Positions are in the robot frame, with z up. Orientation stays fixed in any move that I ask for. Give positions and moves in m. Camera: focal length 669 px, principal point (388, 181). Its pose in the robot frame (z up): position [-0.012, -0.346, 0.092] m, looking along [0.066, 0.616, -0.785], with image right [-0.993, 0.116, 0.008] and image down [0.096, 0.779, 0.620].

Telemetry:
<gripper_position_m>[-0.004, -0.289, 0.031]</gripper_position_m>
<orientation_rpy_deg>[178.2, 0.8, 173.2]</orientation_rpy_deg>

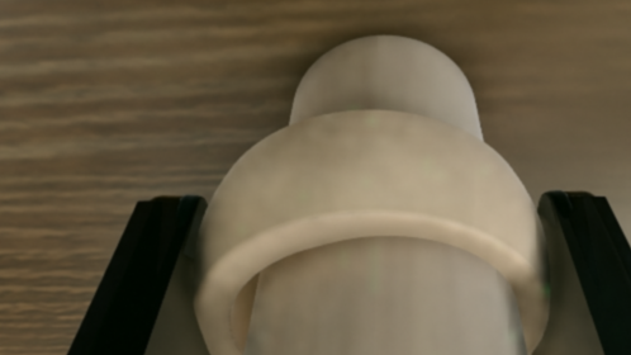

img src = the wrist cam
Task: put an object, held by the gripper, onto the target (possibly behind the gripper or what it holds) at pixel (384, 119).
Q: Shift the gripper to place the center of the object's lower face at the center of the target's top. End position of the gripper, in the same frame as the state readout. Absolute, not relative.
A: [-0.006, -0.289, 0.006]

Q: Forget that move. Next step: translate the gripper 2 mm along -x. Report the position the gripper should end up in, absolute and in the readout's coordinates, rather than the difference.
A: [-0.006, -0.289, 0.031]
